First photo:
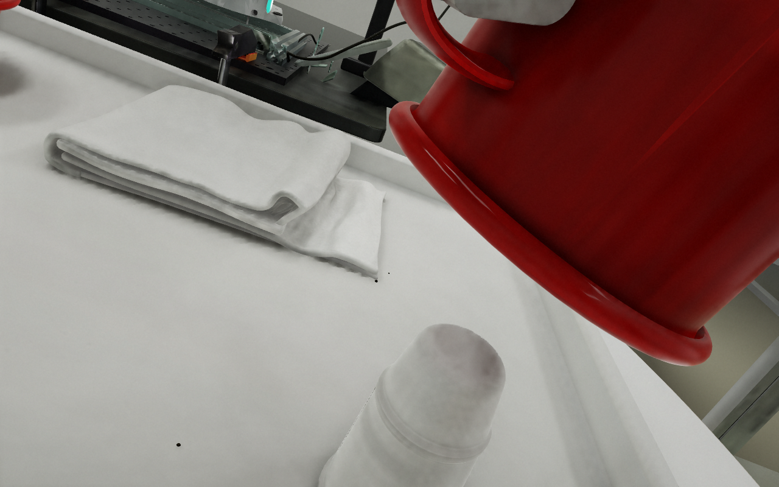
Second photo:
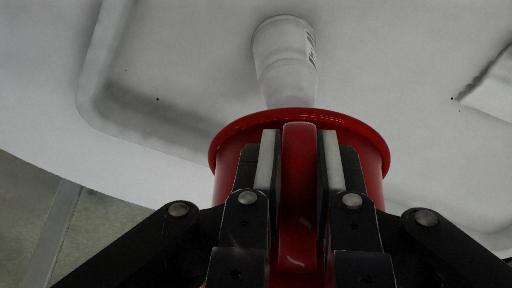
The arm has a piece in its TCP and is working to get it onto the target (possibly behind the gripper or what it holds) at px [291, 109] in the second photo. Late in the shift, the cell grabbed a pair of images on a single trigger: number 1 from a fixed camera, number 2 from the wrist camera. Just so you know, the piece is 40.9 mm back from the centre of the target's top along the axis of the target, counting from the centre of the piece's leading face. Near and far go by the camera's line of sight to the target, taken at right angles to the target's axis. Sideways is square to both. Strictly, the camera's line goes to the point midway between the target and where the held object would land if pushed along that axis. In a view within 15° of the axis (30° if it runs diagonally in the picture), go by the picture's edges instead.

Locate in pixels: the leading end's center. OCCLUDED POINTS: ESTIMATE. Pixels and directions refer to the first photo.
(535, 225)

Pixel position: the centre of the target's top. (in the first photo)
(466, 347)

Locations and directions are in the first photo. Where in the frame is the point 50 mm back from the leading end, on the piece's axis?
(690, 48)

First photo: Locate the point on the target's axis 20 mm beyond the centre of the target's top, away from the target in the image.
(498, 292)

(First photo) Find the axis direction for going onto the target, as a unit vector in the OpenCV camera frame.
[-0.36, 0.83, 0.42]

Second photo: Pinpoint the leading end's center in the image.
(297, 159)

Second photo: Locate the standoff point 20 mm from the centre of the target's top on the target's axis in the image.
(293, 132)

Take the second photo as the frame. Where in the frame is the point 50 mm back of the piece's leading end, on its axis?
(295, 253)

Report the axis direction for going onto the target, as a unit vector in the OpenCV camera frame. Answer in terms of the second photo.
[-0.01, -0.70, 0.72]

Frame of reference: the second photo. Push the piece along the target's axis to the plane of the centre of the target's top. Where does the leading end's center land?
(291, 109)

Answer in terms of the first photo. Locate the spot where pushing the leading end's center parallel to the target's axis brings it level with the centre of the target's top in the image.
(466, 347)

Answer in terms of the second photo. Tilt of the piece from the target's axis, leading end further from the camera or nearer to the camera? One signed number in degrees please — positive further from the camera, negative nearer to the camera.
-11

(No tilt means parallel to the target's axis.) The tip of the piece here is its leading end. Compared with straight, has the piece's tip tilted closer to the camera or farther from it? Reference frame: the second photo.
Closer to the camera.
